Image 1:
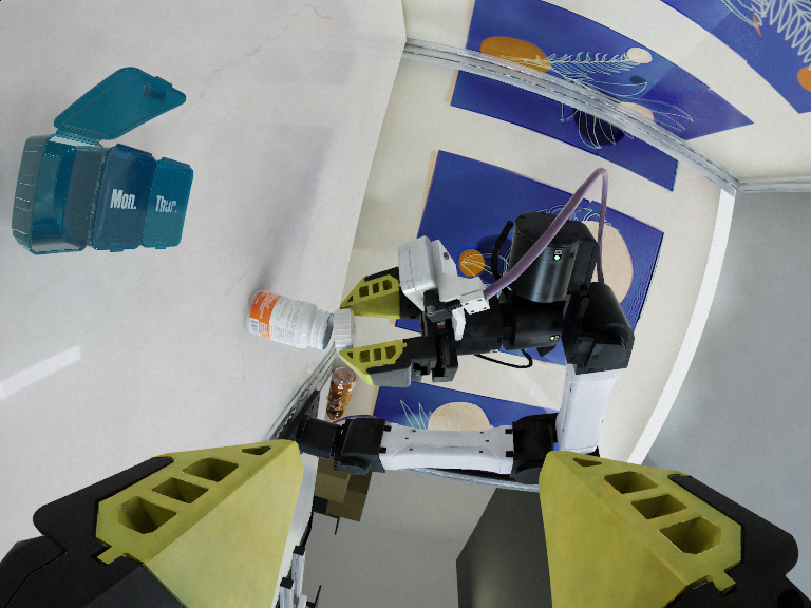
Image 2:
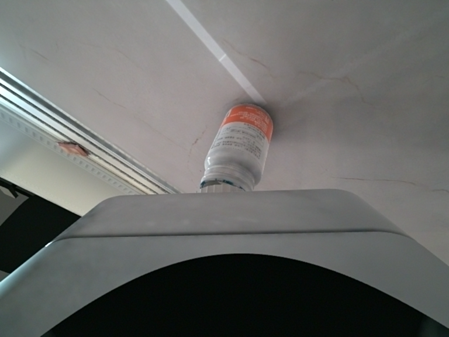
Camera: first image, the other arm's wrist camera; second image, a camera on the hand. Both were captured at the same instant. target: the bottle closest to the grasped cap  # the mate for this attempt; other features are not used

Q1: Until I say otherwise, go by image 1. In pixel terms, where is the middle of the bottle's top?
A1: [329, 331]
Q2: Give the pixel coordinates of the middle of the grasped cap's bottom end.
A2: [337, 332]
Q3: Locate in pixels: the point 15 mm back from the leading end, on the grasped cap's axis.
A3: [353, 331]
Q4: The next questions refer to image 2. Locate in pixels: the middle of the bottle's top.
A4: [224, 195]
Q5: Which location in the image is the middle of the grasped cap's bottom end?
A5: [221, 204]
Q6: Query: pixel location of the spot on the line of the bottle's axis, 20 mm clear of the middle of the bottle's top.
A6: [214, 222]
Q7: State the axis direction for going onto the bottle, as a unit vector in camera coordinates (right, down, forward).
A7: [0.29, -0.77, 0.57]
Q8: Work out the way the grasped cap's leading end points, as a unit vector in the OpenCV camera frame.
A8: [0.01, -0.71, 0.70]
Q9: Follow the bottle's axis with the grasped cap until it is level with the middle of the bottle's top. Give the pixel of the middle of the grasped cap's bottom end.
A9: [225, 194]
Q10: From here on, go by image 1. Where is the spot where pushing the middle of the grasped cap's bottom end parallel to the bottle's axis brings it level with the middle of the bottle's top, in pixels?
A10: [329, 330]
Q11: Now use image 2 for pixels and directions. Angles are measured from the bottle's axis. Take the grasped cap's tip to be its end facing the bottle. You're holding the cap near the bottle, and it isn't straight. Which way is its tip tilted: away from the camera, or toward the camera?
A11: away
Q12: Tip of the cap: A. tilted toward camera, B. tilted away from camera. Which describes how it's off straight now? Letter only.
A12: B
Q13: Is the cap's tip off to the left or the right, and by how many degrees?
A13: The left, 15°
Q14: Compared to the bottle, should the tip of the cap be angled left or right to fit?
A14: Right.
